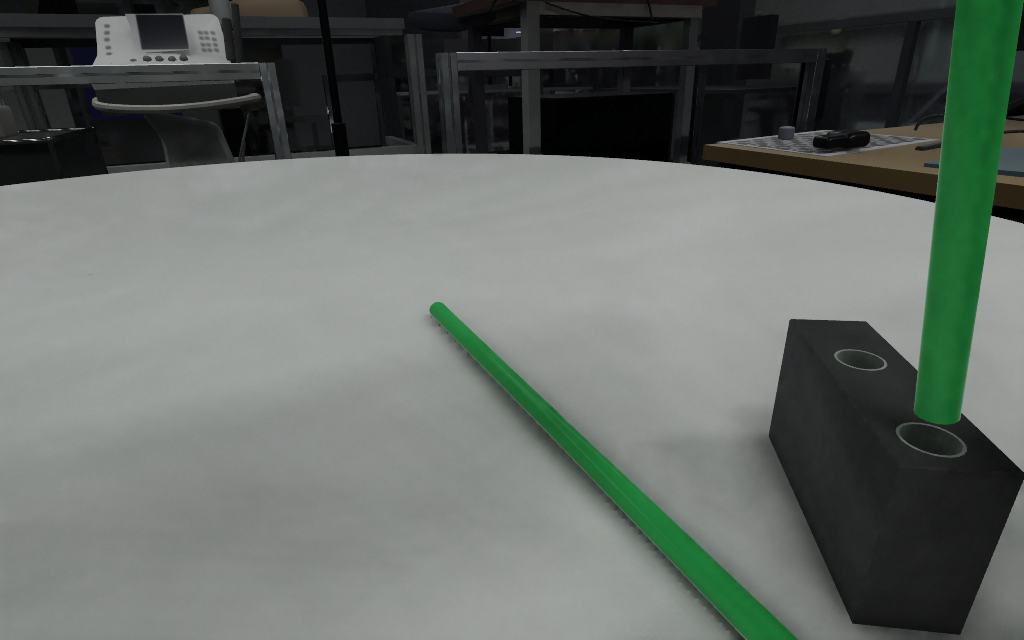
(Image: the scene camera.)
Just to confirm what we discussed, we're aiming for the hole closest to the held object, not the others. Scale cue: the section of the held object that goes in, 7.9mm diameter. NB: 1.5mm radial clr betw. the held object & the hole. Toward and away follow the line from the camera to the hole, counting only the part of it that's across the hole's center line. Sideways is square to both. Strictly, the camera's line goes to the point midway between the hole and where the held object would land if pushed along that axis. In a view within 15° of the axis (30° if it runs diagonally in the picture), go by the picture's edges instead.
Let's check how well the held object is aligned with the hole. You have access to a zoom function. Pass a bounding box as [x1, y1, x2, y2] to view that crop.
[834, 300, 1024, 490]
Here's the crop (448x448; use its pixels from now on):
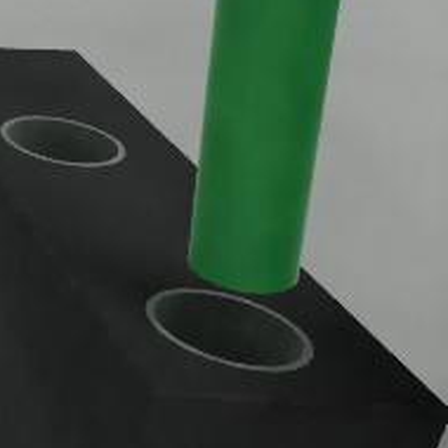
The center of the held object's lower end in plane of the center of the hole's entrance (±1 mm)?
no
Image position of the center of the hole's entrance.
(228, 328)
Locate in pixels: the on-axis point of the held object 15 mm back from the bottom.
(263, 108)
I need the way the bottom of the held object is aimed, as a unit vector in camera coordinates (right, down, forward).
[0.15, 0.92, 0.36]
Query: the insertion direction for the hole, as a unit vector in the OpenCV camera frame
[0.03, 0.92, 0.40]
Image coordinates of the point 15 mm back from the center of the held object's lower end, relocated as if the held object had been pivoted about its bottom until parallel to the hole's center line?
(292, 109)
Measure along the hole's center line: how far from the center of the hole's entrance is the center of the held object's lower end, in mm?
6.0 mm
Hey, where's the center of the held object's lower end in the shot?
(242, 268)
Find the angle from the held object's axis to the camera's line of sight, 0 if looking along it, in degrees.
60
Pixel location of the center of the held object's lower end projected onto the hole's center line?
(246, 268)
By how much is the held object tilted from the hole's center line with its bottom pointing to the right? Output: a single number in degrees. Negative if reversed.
+7
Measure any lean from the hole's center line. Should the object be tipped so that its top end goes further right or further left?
right
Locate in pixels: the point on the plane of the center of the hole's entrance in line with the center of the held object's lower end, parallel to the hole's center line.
(223, 327)
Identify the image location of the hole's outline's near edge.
(218, 358)
